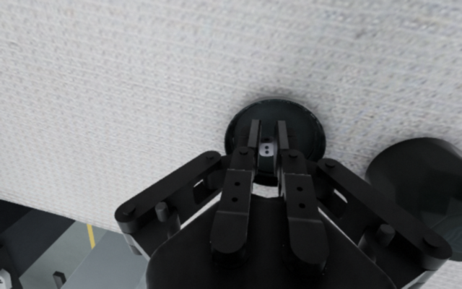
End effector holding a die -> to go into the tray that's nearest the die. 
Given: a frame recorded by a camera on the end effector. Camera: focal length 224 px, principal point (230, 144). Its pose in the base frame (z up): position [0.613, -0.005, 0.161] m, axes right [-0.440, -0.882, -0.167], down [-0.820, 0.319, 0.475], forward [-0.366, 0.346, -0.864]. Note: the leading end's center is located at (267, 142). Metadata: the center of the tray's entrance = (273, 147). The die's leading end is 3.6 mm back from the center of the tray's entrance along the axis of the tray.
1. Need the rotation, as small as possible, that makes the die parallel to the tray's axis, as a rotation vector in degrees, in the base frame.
[-1, 0, 0]
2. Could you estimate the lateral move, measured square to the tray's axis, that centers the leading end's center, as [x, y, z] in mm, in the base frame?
[-7.8, -1.8, 0.0]
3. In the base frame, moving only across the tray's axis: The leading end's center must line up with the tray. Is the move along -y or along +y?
-y
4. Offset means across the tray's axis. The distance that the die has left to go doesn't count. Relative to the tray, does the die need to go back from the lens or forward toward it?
Back from the lens, 6.4 mm.
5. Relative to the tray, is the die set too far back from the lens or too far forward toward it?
Too far forward toward the lens, 6.4 mm.
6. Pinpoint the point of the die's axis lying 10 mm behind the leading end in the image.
(267, 148)
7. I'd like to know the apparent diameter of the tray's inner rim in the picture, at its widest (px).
99
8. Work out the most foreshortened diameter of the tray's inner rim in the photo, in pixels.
85
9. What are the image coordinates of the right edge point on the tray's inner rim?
(324, 149)
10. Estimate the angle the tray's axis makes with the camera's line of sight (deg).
29
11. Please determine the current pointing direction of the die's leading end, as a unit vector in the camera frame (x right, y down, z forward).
[0.15, -0.48, 0.86]
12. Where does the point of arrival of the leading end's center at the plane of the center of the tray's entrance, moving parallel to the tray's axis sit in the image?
(267, 140)
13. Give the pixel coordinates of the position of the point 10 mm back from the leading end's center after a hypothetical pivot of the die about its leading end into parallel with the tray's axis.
(266, 148)
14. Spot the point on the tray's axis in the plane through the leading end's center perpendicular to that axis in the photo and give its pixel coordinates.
(272, 149)
